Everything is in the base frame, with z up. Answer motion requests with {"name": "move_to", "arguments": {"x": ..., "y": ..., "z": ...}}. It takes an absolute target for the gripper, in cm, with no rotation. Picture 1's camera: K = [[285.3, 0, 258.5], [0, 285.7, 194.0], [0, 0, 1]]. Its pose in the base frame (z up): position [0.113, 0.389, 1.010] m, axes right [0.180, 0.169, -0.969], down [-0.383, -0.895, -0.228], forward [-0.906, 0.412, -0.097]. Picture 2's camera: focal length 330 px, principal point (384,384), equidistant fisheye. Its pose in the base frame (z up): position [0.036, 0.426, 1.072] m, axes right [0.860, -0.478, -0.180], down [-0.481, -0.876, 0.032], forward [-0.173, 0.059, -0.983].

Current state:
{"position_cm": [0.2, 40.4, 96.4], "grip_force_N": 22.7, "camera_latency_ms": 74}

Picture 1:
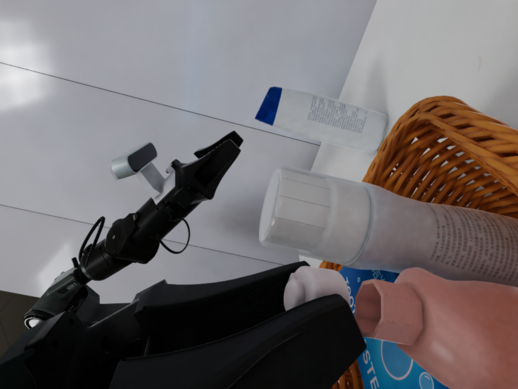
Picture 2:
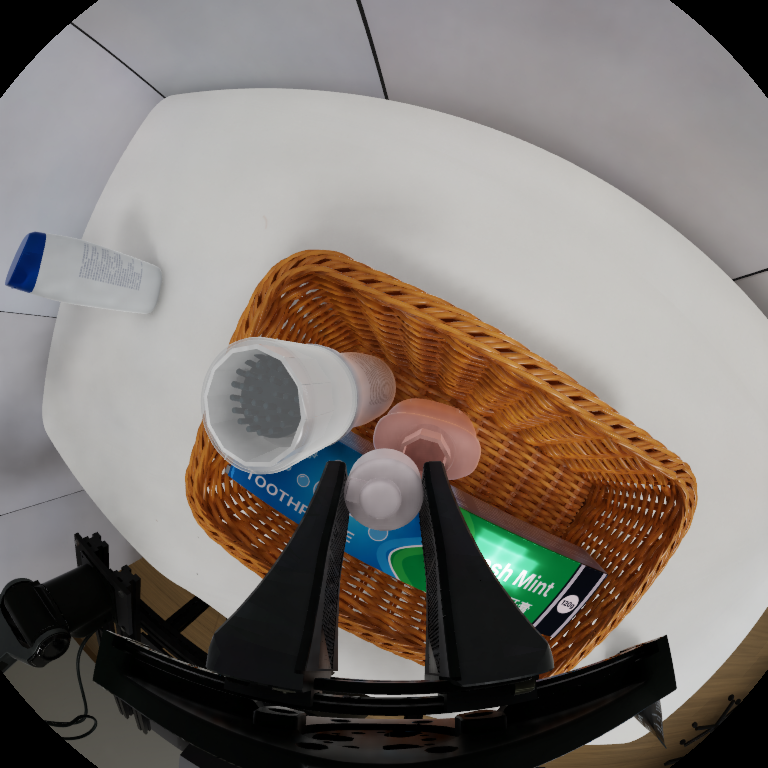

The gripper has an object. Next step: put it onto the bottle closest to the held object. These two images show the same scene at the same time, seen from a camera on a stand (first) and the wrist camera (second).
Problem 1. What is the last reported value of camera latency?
74 ms

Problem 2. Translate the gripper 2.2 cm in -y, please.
{"name": "move_to", "arguments": {"x": 0.2, "y": 38.2, "z": 96.4}}
